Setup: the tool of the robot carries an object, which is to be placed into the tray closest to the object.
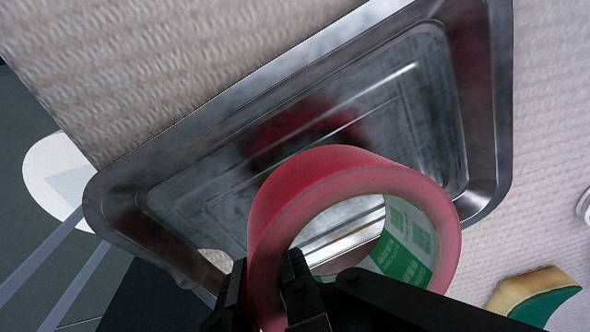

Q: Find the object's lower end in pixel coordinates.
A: x=330, y=224

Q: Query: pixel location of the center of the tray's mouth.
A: x=325, y=205

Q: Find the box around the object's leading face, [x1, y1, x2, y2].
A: [247, 144, 403, 291]

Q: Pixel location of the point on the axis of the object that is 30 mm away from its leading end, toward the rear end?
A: x=350, y=254

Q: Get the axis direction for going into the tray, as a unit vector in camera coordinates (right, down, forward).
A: [-0.14, -0.51, 0.85]

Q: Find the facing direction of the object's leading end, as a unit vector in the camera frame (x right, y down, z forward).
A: [-0.19, -0.26, 0.95]

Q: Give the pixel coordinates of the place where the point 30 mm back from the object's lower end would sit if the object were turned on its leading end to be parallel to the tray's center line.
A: x=345, y=266

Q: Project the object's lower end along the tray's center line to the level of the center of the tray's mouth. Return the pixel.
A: x=323, y=207

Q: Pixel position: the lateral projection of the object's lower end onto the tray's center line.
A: x=331, y=221

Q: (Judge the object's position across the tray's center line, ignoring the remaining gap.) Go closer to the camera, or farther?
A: Closer.

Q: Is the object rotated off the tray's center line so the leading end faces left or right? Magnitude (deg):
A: left, 8.1°

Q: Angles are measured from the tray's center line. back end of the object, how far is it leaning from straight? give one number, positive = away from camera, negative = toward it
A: -13.1°

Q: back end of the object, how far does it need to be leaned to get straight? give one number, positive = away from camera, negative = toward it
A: +13.1°
